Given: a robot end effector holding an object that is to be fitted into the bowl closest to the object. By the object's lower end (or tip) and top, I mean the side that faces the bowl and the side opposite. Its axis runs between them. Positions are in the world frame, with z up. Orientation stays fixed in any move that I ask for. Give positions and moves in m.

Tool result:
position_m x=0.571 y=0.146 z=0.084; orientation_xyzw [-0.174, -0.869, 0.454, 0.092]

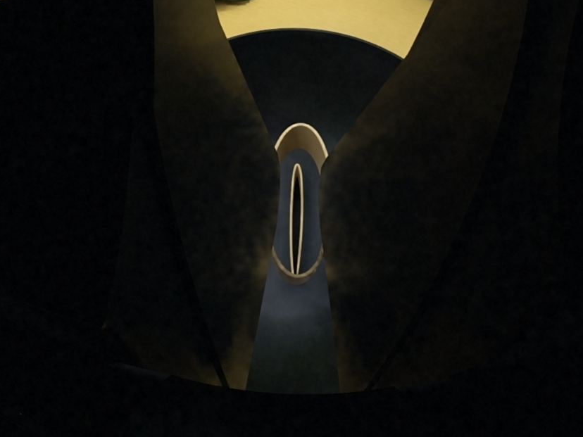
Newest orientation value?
[-0.174, -0.869, 0.454, 0.092]
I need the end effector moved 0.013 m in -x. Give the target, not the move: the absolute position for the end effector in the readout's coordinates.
x=0.558 y=0.146 z=0.084
